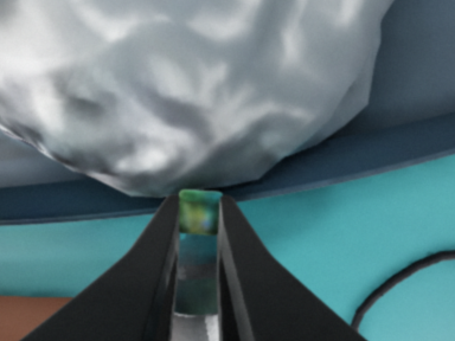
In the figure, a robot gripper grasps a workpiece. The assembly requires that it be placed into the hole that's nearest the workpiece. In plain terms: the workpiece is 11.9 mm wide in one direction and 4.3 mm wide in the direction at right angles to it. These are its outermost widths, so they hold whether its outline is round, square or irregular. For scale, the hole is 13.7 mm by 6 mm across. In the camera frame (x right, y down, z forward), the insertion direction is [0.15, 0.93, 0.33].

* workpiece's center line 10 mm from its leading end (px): (200, 203)
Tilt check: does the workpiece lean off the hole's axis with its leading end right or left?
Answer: left
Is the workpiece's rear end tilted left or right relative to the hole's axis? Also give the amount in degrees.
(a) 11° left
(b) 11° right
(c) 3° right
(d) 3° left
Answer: b
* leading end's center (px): (198, 231)
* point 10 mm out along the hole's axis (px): (196, 247)
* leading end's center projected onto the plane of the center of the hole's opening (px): (203, 262)
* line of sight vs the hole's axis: 44°
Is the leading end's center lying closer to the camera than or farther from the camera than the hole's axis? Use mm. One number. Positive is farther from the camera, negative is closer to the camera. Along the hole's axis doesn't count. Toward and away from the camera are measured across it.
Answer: +3.6
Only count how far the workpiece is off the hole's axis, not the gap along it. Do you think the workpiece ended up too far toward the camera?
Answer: No
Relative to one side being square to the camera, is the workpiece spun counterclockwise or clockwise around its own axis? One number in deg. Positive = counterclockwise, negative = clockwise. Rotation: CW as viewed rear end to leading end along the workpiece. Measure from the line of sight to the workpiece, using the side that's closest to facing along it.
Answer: +2
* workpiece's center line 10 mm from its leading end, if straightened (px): (193, 203)
